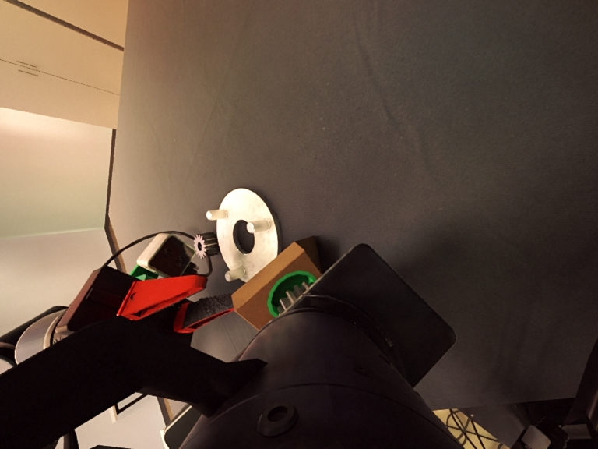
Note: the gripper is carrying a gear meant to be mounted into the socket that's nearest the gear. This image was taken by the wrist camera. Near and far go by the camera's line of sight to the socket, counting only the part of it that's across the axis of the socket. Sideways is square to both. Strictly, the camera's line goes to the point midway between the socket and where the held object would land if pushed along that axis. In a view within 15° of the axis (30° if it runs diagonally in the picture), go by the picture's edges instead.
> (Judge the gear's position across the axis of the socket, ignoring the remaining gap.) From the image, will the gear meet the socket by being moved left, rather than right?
Yes

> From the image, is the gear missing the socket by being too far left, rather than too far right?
No

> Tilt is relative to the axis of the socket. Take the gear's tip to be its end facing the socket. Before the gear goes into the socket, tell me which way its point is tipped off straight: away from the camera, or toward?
Toward

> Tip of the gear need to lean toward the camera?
No
